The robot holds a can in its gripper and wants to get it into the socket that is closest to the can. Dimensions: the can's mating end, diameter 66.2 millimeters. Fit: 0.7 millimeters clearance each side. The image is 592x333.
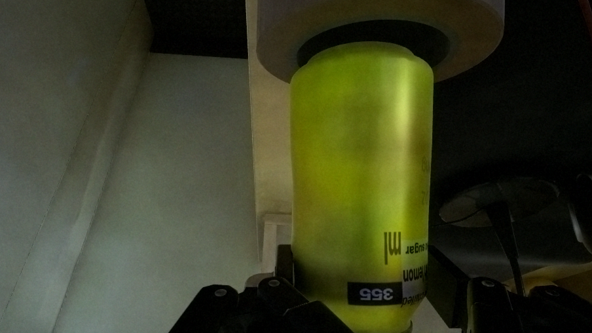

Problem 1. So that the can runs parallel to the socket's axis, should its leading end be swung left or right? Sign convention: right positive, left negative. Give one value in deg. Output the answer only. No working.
0

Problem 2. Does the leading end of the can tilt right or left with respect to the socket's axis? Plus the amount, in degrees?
0°

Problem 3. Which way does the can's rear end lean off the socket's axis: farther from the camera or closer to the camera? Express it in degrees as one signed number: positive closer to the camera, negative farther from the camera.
-1

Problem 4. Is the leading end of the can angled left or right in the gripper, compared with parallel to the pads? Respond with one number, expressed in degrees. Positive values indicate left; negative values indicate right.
-1

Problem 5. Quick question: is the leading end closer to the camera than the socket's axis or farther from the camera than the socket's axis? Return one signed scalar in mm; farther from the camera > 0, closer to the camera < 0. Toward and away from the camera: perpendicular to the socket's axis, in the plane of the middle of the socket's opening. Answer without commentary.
5.5

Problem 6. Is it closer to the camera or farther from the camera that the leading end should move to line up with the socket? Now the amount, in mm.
5.5 mm closer
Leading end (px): [359, 64]
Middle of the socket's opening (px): [369, 59]
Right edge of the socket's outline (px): [448, 54]
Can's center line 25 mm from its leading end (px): [358, 117]
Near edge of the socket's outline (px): [371, 20]
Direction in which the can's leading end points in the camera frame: [0.02, -1.00, -0.01]
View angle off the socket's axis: 67°

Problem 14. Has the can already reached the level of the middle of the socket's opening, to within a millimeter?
Yes
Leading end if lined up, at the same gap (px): [369, 59]
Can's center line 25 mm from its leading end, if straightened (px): [357, 116]
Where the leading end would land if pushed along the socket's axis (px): [359, 64]
